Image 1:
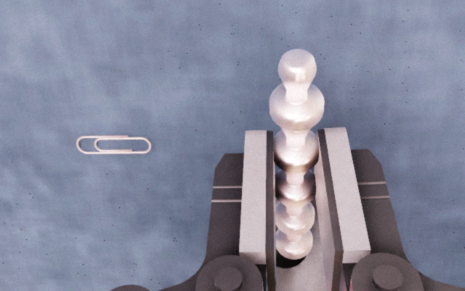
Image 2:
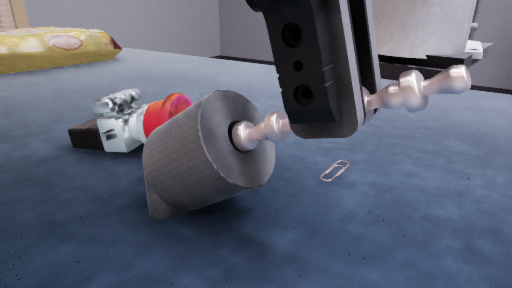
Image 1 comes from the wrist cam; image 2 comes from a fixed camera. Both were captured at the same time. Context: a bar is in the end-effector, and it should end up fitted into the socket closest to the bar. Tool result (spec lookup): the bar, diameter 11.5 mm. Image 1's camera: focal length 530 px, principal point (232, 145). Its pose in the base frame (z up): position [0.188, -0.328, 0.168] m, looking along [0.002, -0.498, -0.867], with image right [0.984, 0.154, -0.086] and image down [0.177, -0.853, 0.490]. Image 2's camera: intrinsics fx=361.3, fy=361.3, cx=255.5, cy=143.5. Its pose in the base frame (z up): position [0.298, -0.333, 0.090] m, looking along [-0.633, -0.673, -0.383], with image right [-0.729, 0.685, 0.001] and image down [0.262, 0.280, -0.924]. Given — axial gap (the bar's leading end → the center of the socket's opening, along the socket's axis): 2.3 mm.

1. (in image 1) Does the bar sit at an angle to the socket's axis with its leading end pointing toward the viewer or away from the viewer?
toward

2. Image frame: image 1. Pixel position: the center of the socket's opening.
(285, 245)

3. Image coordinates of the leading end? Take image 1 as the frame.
(293, 243)

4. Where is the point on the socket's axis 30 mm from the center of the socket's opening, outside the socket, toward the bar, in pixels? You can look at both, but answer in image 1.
(279, 211)

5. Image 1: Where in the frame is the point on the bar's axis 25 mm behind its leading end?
(294, 202)

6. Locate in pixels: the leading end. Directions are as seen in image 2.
(241, 136)

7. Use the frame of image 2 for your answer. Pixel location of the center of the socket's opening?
(241, 137)

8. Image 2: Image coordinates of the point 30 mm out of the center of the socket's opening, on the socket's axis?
(300, 107)

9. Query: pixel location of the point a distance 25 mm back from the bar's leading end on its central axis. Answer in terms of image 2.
(293, 123)

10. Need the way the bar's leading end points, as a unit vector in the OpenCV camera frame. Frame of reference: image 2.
[-0.75, 0.18, 0.64]

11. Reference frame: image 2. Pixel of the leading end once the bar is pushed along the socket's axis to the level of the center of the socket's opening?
(237, 138)

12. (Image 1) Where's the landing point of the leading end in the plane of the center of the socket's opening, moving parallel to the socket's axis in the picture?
(294, 245)

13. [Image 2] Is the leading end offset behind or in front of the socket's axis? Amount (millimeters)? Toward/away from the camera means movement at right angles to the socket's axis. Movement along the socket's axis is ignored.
2.7 mm in front

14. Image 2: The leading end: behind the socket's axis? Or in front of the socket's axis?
in front
